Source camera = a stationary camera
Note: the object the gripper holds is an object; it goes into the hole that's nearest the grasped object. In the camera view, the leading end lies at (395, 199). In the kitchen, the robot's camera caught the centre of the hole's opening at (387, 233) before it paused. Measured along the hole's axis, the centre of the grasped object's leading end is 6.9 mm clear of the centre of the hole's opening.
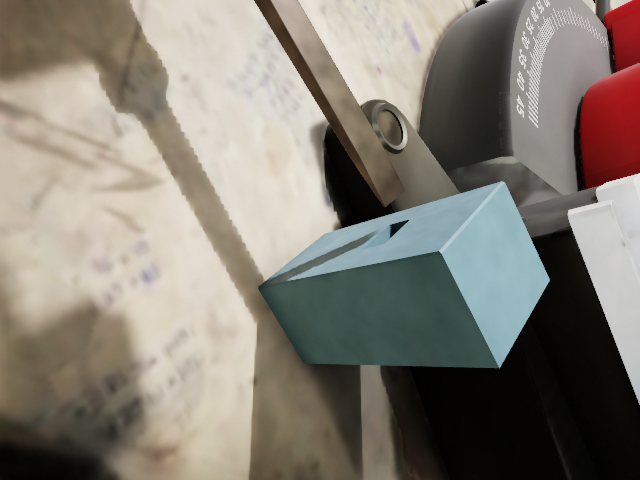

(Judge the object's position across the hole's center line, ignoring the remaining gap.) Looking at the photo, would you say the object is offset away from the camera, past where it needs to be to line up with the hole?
Yes
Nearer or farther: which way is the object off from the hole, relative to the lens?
Farther
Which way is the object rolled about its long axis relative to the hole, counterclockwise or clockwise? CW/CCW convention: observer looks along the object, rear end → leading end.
Clockwise
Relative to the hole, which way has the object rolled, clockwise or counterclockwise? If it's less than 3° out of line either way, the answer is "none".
Clockwise
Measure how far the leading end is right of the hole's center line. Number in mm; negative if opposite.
+6
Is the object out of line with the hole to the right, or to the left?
right
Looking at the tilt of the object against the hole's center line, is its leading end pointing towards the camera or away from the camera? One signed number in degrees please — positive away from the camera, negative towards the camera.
-3
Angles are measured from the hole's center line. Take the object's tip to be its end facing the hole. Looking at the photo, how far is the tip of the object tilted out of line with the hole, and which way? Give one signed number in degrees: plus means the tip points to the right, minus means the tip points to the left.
3°
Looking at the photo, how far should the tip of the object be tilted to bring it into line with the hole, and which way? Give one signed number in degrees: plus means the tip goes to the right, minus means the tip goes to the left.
-3°
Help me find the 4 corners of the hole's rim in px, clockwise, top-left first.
(363, 249), (389, 224), (410, 219), (384, 244)
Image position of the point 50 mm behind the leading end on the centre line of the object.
(301, 41)
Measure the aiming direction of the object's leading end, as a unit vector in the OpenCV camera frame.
[0.53, 0.84, 0.14]
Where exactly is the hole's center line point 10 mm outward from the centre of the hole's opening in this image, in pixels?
(370, 202)
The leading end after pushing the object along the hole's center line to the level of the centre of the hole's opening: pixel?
(406, 220)
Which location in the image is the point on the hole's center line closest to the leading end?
(375, 212)
